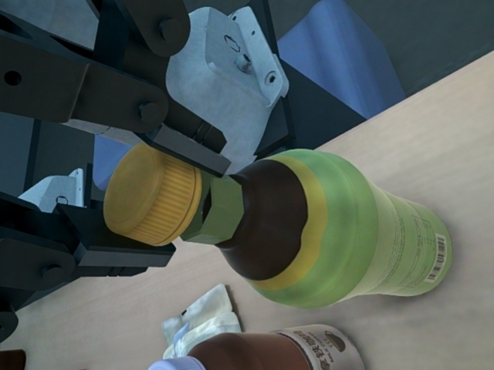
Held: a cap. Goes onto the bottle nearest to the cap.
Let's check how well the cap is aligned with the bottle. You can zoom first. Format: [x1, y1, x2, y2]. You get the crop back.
[130, 140, 260, 270]
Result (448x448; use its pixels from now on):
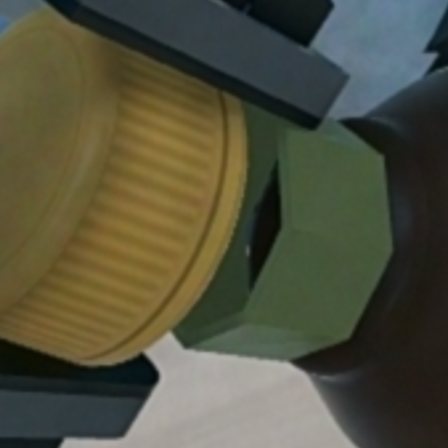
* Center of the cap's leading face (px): (142, 208)
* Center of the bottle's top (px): (210, 216)
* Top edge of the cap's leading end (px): (196, 59)
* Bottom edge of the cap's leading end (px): (86, 365)
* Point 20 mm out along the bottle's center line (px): (27, 176)
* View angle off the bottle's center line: 56 degrees
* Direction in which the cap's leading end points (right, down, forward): [0.64, 0.34, 0.69]
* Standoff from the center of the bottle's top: 6.1 mm
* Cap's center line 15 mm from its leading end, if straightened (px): (0, 178)
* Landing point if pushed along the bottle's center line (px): (193, 220)
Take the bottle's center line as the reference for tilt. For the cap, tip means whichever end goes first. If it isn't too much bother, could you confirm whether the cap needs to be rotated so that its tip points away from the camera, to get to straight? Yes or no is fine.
No
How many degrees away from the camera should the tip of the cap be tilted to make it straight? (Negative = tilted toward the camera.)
-3°
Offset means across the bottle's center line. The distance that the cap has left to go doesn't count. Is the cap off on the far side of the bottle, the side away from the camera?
Yes
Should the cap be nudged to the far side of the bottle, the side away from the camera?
No
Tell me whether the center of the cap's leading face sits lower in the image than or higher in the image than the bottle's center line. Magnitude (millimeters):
Lower, 0.7 mm
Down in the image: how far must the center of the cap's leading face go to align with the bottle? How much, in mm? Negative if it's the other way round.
-0.7
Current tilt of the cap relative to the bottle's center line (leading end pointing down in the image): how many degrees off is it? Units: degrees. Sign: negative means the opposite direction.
8
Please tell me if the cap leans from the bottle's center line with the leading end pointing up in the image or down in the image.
Down
